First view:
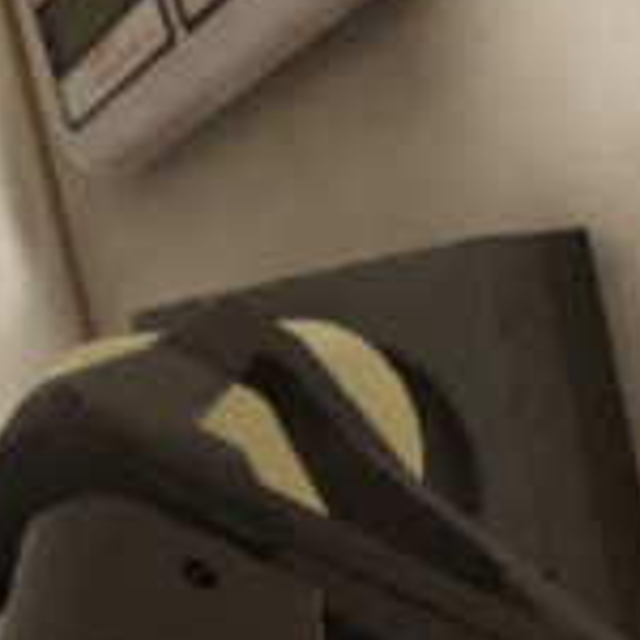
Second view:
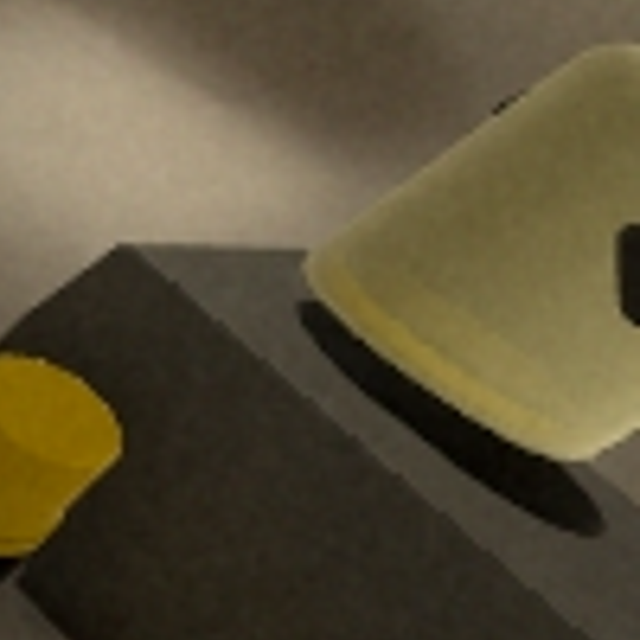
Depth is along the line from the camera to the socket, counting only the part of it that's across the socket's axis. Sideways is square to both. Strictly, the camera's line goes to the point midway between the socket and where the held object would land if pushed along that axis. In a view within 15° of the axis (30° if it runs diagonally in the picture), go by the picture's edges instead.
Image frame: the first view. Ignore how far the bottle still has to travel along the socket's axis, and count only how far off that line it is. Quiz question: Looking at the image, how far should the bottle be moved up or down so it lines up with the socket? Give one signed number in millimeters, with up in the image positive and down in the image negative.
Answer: -6.6 mm

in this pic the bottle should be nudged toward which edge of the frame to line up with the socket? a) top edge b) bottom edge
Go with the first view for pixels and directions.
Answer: b

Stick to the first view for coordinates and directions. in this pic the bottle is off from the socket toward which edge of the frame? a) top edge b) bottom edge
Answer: a

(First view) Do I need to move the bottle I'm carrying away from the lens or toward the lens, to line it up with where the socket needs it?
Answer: I need to move it toward the lens.

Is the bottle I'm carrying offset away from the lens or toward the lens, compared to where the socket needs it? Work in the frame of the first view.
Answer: It's offset away from the lens.

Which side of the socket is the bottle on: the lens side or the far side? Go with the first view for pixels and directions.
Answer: the far side
